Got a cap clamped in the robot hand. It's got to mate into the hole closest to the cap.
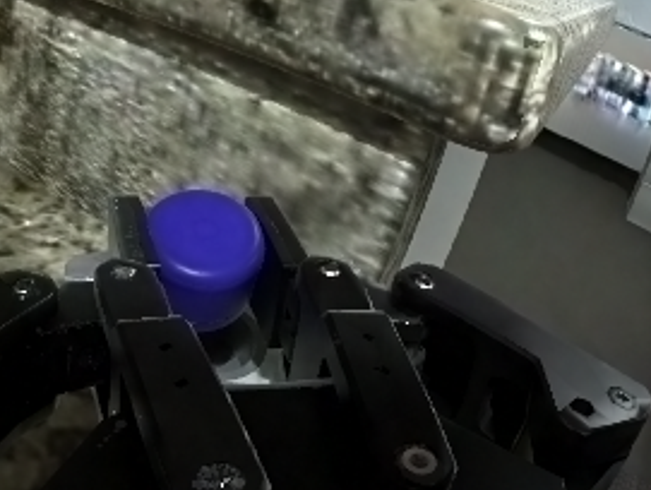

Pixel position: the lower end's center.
x=193, y=282
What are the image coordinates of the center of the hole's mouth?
x=201, y=334
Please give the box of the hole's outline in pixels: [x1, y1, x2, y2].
[145, 299, 256, 373]
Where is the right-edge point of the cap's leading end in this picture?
x=249, y=297
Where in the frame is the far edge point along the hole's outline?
x=209, y=301
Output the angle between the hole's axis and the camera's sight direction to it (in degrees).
52 degrees
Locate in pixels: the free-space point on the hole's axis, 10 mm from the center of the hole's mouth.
x=209, y=304
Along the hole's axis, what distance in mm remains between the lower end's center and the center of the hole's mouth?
18 mm
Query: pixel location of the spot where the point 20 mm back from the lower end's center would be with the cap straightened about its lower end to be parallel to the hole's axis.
x=210, y=213
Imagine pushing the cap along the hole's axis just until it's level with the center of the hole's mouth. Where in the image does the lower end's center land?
x=178, y=336
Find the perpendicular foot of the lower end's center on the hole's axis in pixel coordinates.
x=216, y=280
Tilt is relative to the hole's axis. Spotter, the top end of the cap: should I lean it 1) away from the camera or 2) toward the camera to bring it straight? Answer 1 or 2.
1
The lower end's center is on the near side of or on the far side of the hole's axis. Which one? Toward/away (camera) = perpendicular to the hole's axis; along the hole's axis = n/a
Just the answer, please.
Near side
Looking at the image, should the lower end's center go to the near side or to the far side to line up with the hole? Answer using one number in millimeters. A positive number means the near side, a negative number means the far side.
-4
